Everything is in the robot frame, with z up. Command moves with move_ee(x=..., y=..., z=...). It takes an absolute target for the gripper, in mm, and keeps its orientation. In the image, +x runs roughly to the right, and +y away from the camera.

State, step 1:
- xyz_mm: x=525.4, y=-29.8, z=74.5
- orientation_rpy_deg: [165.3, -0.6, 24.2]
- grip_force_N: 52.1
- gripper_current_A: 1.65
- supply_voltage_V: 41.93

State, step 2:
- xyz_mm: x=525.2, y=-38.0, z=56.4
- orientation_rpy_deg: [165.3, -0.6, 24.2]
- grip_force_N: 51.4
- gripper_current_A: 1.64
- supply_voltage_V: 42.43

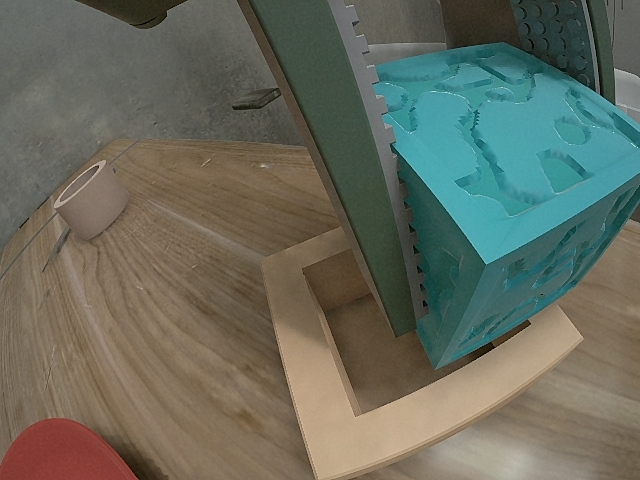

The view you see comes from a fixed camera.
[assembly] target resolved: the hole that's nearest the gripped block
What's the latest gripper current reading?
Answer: 1.64 A
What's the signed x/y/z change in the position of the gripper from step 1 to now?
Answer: x=-0.2, y=-8.2, z=-18.1
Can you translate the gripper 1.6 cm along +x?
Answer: move_ee(x=541.2, y=-38.0, z=56.4)
